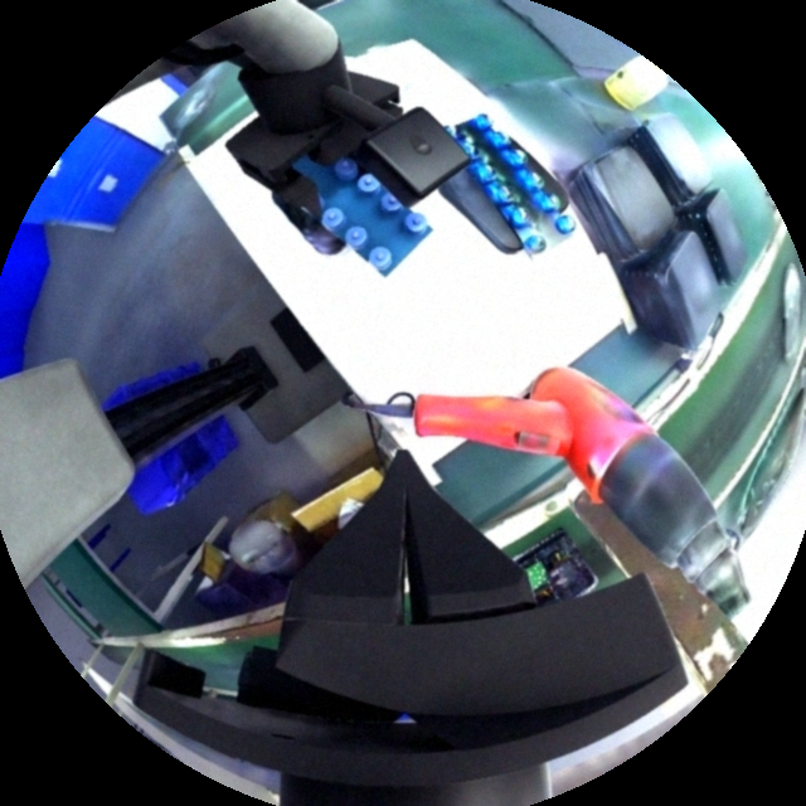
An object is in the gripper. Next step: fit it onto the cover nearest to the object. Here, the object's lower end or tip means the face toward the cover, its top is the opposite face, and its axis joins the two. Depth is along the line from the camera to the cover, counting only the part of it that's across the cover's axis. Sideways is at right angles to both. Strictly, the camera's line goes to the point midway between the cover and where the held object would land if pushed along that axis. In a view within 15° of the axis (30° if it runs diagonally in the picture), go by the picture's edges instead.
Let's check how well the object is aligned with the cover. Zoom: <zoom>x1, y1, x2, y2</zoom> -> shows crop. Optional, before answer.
<zoom>180, 50, 510, 380</zoom>
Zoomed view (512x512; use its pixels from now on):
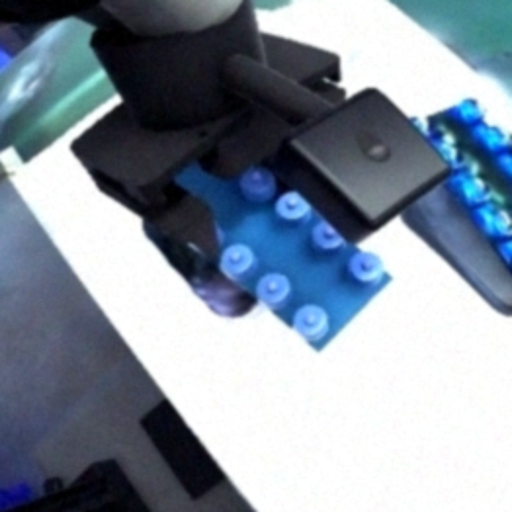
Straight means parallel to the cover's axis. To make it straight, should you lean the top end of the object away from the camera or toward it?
away
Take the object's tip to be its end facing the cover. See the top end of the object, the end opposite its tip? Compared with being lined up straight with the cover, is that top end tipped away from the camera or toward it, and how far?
Toward the camera, 2.1 degrees.
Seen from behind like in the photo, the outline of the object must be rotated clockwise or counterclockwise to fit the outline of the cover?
clockwise
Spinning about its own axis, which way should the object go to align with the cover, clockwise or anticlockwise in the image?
It should go clockwise.
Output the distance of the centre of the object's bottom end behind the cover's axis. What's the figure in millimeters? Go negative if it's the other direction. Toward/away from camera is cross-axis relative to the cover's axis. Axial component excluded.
-21.4
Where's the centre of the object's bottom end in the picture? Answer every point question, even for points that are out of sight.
(252, 229)
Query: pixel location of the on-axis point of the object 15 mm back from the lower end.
(247, 220)
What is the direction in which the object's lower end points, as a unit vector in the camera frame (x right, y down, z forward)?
[-0.03, -0.32, 0.95]
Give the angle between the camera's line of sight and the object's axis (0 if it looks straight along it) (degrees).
23.9 degrees
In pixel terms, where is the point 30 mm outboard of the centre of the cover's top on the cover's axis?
(236, 193)
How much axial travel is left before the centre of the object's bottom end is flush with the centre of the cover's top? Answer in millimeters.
Unclear from this far: about 3 to 36 mm. A closer look would settle it.
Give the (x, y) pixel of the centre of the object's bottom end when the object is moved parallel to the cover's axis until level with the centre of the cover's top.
(256, 239)
